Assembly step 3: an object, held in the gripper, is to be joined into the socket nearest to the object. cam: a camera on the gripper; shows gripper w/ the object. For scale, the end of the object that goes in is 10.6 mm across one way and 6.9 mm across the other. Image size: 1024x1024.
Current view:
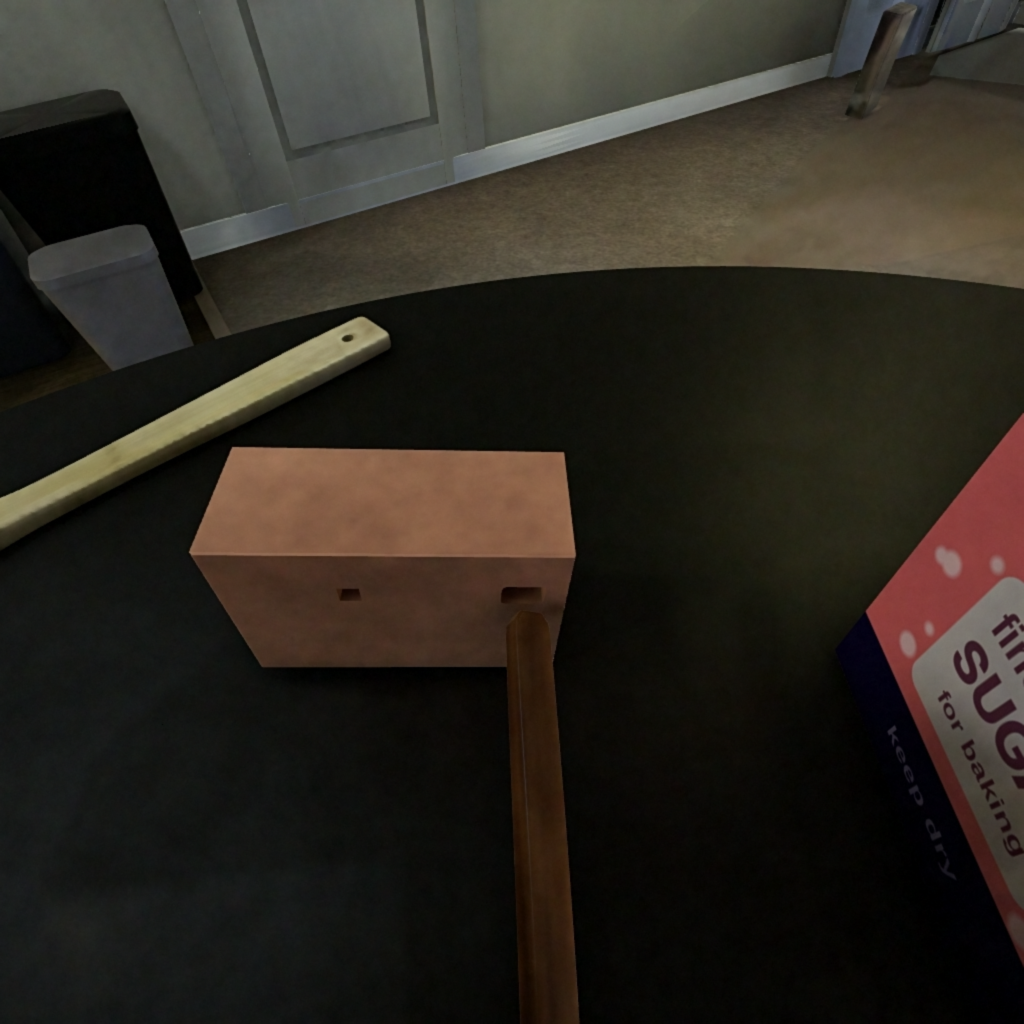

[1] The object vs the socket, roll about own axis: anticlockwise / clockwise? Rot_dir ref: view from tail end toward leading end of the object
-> clockwise
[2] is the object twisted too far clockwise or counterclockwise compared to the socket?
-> clockwise
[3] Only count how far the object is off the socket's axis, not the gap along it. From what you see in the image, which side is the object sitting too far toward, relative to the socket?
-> The right
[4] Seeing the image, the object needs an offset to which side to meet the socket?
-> The left
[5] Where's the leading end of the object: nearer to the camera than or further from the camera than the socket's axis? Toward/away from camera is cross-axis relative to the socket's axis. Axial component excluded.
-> further
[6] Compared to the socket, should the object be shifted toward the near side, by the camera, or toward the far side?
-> Toward the near side, 4 mm.
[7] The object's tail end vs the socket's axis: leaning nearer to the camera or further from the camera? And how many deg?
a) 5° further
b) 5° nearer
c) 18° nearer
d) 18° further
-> a
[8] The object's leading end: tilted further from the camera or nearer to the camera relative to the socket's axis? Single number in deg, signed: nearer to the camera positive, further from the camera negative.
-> 5
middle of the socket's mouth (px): (523, 595)
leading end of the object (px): (526, 614)
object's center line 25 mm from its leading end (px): (531, 710)
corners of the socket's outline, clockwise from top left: (501, 586), (546, 587), (544, 603), (500, 603)
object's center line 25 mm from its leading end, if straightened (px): (531, 707)
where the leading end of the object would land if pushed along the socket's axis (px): (526, 602)
